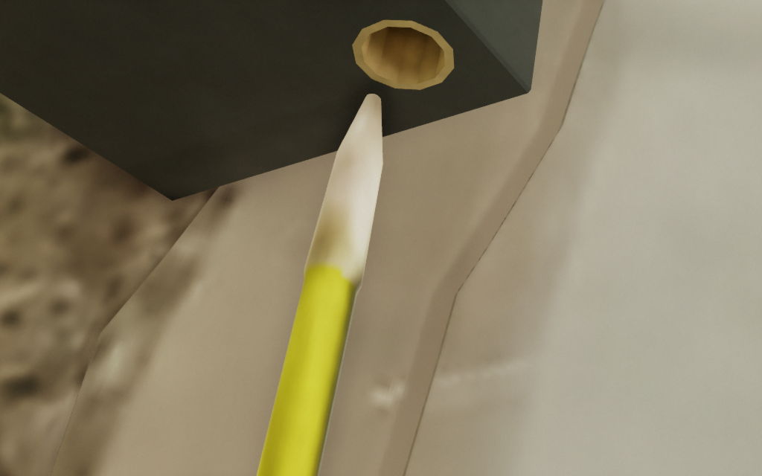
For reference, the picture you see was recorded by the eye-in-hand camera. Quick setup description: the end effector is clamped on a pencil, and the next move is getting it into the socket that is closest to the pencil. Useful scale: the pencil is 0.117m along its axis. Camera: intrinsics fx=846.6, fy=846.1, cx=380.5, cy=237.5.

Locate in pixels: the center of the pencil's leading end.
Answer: (373, 98)
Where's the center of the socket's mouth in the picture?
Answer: (403, 56)
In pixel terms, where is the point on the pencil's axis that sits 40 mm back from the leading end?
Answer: (297, 431)
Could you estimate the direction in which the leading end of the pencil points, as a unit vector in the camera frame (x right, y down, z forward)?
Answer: [0.18, -0.88, 0.44]
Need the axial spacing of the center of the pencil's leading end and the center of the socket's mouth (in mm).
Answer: 0.8 mm
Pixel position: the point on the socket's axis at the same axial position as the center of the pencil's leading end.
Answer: (401, 62)
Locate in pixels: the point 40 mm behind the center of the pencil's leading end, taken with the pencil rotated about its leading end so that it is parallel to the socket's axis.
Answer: (295, 430)
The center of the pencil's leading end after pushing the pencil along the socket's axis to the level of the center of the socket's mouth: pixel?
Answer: (374, 93)
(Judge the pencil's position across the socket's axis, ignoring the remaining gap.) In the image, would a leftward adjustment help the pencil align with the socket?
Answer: No
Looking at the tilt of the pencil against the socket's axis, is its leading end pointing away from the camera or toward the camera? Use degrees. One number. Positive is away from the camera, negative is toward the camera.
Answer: 0
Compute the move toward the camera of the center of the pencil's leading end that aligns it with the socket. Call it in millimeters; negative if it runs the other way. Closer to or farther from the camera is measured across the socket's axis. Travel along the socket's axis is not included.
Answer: 7.8
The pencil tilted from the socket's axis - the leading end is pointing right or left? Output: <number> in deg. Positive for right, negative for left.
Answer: 0
